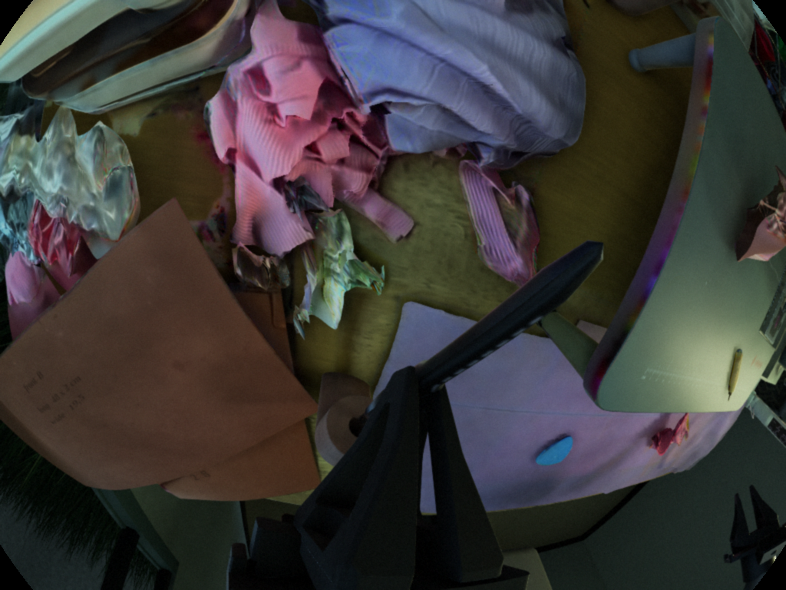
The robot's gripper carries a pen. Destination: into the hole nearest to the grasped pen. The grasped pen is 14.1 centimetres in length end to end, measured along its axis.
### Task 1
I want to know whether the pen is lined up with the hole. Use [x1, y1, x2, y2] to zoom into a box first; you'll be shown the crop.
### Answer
[310, 370, 410, 470]
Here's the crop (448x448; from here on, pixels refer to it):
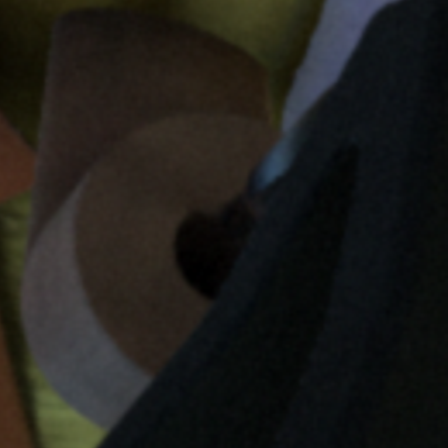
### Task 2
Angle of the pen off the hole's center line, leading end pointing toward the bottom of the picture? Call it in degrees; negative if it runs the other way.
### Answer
-3
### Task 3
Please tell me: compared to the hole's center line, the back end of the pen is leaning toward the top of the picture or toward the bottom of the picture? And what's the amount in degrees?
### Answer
3° down
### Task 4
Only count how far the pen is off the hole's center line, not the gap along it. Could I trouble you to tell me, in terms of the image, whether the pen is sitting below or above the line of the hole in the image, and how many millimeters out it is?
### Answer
Above, 3.8 mm
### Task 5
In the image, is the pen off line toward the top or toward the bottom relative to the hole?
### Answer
Toward the top
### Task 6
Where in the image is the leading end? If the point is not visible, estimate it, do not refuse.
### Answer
[242, 219]
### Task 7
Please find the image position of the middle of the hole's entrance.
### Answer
[226, 253]
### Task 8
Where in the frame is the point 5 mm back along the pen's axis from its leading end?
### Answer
[259, 209]
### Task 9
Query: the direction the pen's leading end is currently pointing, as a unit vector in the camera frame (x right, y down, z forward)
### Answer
[-0.46, 0.55, 0.69]
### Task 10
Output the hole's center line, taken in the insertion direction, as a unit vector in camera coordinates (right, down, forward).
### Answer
[-0.41, 0.61, 0.68]
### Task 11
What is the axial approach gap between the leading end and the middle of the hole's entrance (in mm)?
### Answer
2.5
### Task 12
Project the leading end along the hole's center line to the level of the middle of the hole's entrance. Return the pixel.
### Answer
[235, 225]
